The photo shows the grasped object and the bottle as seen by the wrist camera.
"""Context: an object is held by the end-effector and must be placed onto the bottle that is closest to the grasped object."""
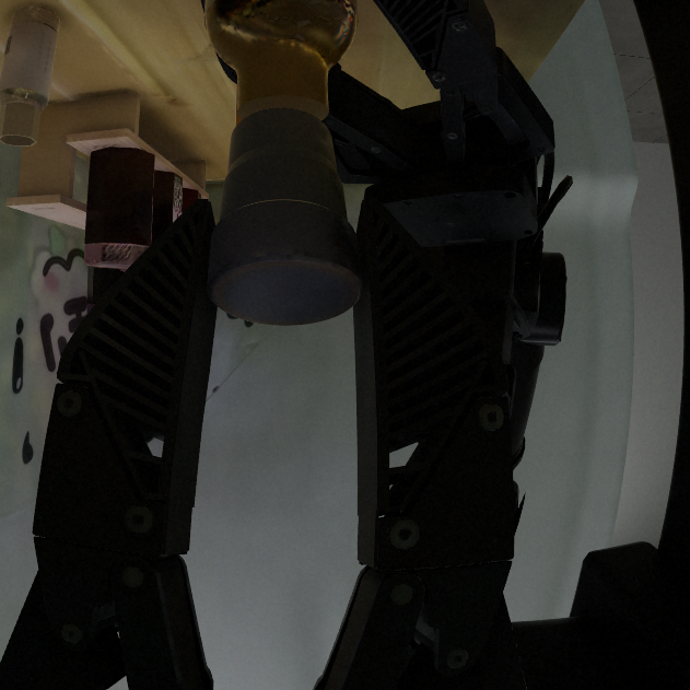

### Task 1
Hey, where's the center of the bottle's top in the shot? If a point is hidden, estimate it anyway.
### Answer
(283, 113)
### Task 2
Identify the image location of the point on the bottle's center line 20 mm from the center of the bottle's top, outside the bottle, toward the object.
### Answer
(283, 183)
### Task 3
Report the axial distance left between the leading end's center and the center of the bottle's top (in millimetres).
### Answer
10
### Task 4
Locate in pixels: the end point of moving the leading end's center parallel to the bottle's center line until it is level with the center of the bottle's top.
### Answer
(281, 106)
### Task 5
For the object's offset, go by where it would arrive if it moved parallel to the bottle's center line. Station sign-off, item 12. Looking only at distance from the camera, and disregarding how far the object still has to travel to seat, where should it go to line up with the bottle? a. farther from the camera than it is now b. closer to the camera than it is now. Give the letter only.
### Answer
a
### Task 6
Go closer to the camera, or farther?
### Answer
Farther.
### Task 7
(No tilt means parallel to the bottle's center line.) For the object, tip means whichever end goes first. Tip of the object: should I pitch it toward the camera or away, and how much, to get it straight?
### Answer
Toward, 25°
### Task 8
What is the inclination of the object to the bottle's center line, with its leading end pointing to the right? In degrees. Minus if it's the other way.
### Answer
0
